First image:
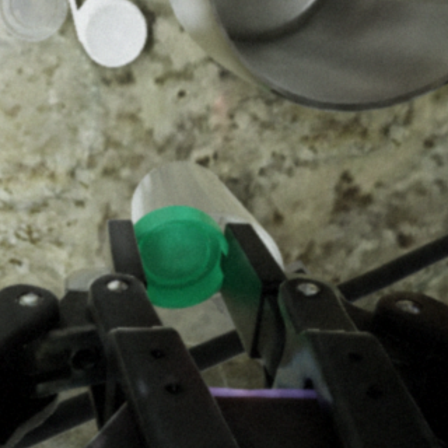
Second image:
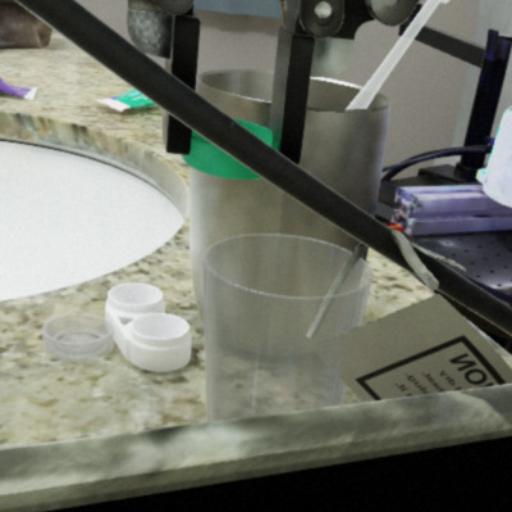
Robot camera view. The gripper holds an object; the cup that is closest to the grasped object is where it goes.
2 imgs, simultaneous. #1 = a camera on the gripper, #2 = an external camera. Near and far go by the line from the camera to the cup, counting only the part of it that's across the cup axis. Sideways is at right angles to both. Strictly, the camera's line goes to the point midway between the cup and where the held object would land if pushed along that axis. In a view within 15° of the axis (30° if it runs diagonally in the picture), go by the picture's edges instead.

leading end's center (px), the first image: (173, 249)
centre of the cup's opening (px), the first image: (207, 282)
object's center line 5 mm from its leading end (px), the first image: (175, 258)
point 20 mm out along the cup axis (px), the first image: (218, 312)
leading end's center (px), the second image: (229, 162)
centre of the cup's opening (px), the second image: (288, 262)
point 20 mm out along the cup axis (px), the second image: (295, 200)
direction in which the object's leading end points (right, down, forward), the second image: [-0.17, 0.81, 0.56]
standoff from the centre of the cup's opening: 23.9 mm
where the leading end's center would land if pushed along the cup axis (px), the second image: (225, 234)
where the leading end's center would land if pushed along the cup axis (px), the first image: (164, 219)
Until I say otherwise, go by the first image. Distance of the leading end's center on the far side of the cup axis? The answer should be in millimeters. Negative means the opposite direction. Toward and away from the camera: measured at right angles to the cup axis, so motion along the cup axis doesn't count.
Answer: -28.0
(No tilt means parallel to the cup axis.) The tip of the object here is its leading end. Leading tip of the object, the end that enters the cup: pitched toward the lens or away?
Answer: Toward the lens
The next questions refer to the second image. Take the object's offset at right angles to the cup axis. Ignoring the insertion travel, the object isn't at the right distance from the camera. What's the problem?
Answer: It's too far from the camera.
